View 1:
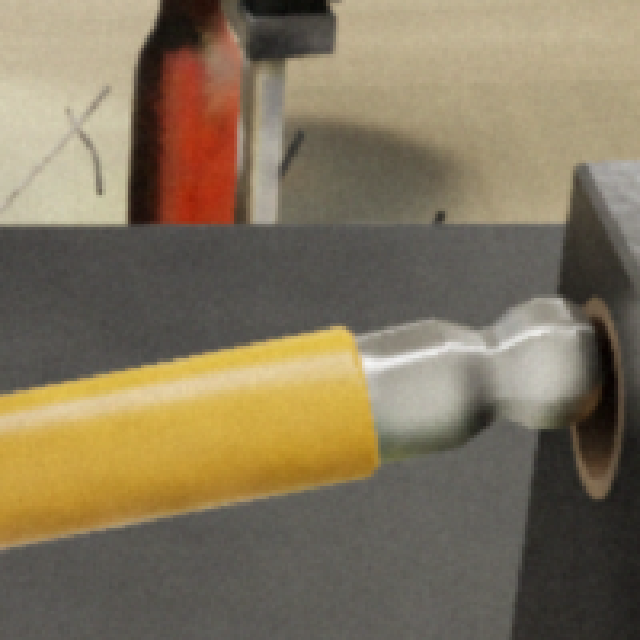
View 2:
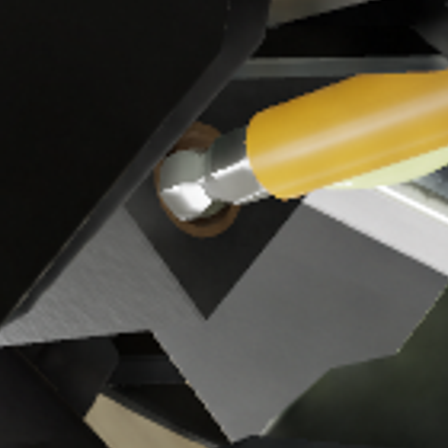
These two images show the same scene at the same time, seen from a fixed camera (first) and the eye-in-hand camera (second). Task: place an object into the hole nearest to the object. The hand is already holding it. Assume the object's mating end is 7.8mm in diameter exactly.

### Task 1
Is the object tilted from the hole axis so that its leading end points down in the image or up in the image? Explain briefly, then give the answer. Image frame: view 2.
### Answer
Leading end at (176, 190)
20 mm back along its center line: (352, 127)
If it were straight, that would be at (334, 159)
The difference has a component of 28.1 px up in the image
At about 12.42 px/mm, that's 28.1 / 12.42 = 2.3 mm
Its rear end leans asin(2.3 / 20) = 7° that way, so its leading end points down in the image
Final answer: down

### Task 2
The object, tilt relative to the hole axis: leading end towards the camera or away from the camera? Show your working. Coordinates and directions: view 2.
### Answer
If it were straight, the object would be seen about 40° from end-on
It's seen about 49° from end-on
Its rear end leans 49 - 40 = 9° away from the camera, so its leading end points towards the camera
Final answer: towards

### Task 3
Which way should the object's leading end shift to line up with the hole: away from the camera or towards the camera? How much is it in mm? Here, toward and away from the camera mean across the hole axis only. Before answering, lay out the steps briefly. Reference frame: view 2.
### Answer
View 2: leading end at (176, 190), hole at (200, 179)
View 1: leading end at (592, 354), hole at (595, 398)
Let g be the gap along the axis, d the offset away from view 2's camera, and s the offset downward in view 2
s ≈ 0.5 mm
In view 2 it looks -2.2 mm out along the axis: 0.66 g + 0.76 d = -2.2
In view 1 it looks 0.1 mm out along the axis: 0.97 g + 0.22 d + 0.12 s = 0.1
Solving: g = 0.9 mm, d = -3.6 mm
Final answer: 3.6 mm away

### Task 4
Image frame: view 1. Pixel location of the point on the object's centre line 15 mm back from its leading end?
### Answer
(293, 414)

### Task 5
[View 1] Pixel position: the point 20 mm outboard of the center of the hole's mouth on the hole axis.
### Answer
(202, 410)

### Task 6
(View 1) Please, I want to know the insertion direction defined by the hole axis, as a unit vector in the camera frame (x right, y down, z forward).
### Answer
[1.00, -0.03, -0.03]

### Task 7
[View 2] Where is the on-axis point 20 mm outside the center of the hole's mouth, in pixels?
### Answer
(357, 148)

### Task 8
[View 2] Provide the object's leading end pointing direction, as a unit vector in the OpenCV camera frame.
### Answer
[-0.74, 0.28, 0.61]

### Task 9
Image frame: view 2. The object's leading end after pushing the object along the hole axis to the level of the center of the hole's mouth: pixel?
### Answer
(169, 191)

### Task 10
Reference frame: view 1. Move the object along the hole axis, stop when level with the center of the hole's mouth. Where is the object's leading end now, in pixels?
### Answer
(611, 353)

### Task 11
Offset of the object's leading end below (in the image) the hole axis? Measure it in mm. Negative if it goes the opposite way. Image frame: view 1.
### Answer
-2.2

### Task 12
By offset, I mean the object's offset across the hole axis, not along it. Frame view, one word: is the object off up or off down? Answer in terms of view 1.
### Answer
up
